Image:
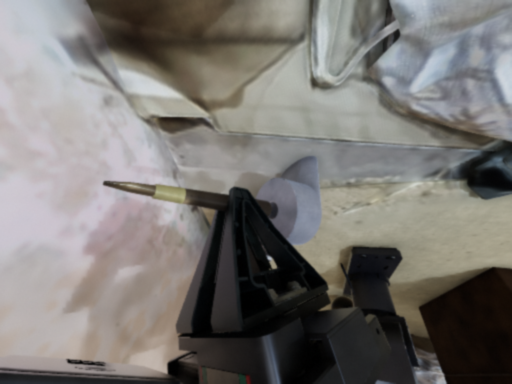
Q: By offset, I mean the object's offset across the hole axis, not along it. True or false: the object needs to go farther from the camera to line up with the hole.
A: True

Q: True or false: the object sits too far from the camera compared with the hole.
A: False

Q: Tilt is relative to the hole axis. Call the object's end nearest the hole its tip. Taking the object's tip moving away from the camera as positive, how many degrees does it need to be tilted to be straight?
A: -6°

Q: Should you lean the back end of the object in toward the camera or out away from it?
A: away

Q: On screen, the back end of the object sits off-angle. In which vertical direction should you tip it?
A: Down

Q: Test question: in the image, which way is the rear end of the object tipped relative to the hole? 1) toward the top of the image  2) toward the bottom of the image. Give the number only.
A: 1
